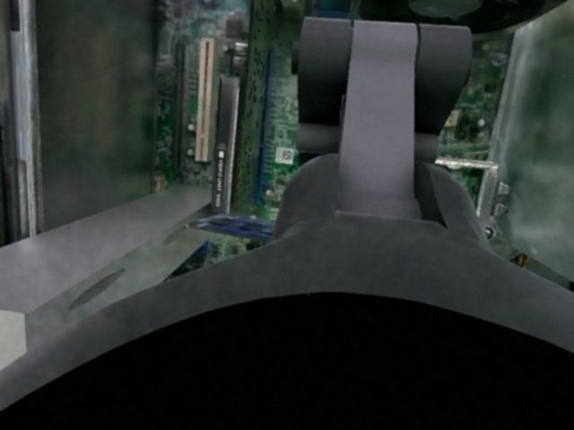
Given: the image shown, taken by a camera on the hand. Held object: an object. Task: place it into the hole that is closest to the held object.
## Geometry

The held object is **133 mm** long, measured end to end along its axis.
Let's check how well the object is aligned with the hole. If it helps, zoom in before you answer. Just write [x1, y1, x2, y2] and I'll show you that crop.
[110, 120, 300, 310]
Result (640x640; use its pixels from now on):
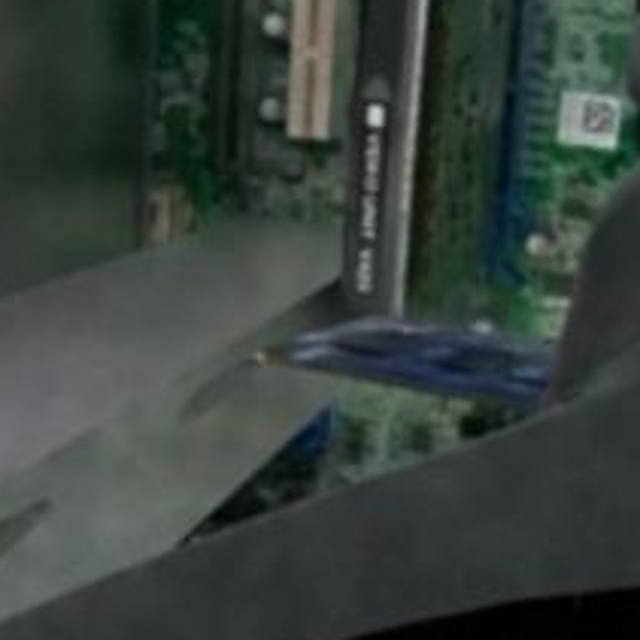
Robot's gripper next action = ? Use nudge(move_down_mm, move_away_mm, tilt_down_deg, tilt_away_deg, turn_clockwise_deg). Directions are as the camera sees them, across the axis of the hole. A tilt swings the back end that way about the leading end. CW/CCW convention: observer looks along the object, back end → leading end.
nudge(9.3, -0.7, -3, 16, 0)
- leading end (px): (320, 335)
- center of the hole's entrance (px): (221, 387)
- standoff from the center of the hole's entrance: 13.1 mm
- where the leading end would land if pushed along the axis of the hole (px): (232, 324)
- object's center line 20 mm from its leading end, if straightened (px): (457, 352)
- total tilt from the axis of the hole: 16°
